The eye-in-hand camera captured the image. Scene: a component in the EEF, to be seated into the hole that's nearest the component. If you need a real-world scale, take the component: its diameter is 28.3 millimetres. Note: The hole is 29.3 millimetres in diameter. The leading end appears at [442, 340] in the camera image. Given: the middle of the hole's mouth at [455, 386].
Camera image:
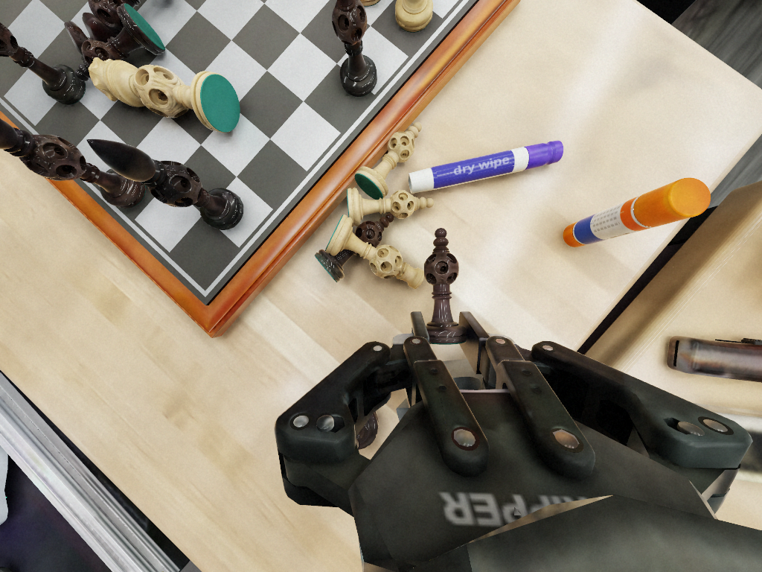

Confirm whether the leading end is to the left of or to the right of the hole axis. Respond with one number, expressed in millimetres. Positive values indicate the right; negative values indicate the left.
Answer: +0.6
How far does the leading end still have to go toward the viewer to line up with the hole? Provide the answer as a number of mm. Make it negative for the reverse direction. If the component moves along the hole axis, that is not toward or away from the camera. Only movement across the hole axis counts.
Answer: +5.4
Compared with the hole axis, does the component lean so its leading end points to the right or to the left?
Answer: Left
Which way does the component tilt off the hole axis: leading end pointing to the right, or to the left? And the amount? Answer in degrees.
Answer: Left, 14°
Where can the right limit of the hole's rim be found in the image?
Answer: [481, 381]
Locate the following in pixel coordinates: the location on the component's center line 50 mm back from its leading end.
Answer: [439, 259]
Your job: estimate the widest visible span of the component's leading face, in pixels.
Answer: 48 px
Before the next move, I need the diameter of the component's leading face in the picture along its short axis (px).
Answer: 8 px
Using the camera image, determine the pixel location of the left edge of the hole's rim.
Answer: [430, 392]
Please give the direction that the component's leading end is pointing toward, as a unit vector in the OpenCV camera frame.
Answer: [0.02, 1.00, -0.04]
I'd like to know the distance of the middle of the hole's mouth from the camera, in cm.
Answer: 16.7 cm
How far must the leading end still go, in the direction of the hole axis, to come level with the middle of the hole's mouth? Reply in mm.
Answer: 26.6 mm
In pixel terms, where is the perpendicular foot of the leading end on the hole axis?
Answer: [442, 342]
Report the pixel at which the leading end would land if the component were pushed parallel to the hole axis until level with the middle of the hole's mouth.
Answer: [455, 383]
